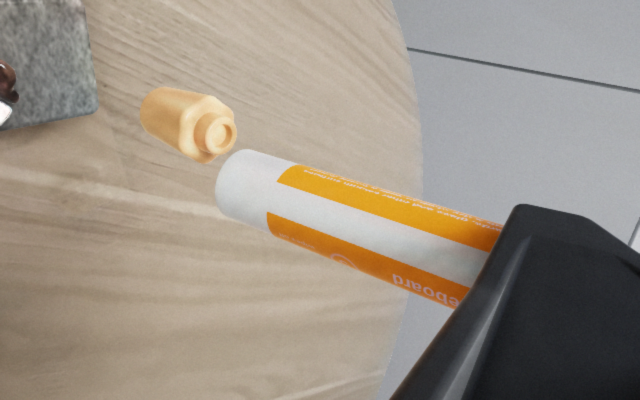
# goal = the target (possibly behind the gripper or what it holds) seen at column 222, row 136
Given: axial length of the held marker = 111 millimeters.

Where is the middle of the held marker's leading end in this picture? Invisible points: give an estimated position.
(240, 183)
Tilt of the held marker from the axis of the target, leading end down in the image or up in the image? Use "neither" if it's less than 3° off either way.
Down
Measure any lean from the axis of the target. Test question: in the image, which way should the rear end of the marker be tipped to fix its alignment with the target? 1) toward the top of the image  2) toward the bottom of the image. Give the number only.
2
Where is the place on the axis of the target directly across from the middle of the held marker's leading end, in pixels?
(265, 154)
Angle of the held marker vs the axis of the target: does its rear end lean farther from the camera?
Yes
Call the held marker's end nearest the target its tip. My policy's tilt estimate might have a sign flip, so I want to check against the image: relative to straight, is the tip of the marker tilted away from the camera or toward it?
The tip is tilted toward the camera.
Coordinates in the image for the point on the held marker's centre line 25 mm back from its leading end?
(322, 212)
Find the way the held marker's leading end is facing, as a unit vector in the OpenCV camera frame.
[-0.81, -0.27, 0.52]
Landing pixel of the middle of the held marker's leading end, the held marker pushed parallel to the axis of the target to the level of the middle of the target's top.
(198, 163)
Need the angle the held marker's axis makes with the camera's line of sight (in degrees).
49
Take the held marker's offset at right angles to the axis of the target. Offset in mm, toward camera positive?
4.0 mm
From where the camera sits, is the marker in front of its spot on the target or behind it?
in front
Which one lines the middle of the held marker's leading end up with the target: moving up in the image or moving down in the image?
Up
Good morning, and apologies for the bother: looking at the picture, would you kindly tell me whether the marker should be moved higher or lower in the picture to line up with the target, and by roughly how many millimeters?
Higher, by 9.3 mm
